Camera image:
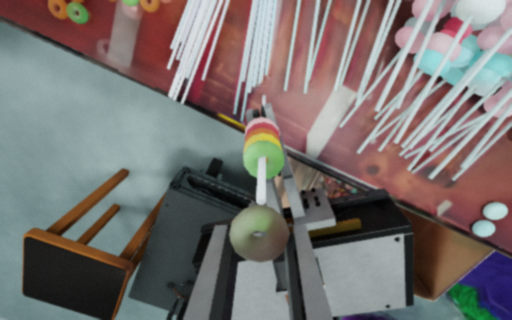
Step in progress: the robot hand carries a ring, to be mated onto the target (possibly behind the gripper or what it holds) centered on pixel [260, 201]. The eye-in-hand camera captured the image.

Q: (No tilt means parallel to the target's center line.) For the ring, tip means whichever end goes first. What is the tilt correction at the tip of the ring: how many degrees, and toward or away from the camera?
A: 4° toward the camera

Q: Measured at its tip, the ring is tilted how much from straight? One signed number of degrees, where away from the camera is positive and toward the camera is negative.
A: +4°

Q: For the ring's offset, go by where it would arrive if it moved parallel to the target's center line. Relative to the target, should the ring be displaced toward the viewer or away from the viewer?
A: Toward the viewer

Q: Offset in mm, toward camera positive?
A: -7.9 mm
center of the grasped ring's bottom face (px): [259, 226]
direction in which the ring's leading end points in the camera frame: [0.05, -0.36, 0.93]
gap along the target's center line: 2.3 mm
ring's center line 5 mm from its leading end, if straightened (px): [259, 237]
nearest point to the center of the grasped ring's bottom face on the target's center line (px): [260, 206]
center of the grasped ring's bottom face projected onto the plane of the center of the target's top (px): [259, 221]
